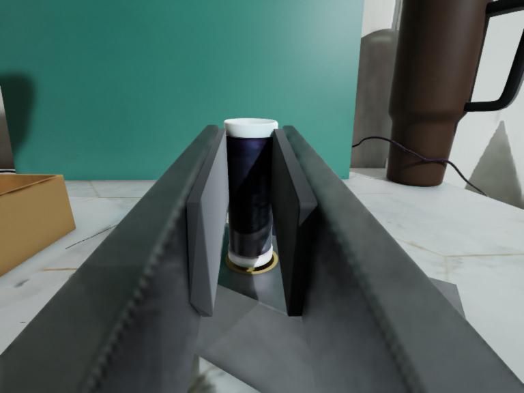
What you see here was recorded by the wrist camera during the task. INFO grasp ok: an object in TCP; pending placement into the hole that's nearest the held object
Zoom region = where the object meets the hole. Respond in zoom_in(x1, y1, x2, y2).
zoom_in(130, 90, 360, 320)
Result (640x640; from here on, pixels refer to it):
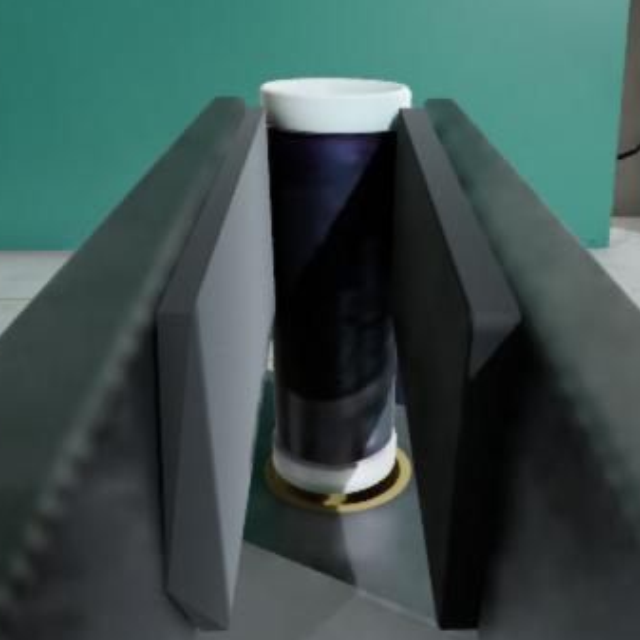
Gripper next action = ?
Tilt the object's rear end 4° to the far side, pivoting on its leading end. Shift the object 0.5 mm right. Then push it straight in.
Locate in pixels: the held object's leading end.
[334, 457]
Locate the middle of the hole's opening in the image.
[337, 467]
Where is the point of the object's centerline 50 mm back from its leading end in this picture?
[335, 142]
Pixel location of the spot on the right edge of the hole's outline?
[400, 466]
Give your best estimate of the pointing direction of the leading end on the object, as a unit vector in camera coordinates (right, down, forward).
[-0.02, 0.92, 0.39]
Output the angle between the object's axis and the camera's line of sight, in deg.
54°
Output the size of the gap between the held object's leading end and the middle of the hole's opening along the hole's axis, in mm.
2.0 mm
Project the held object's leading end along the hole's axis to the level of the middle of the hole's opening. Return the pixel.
[334, 467]
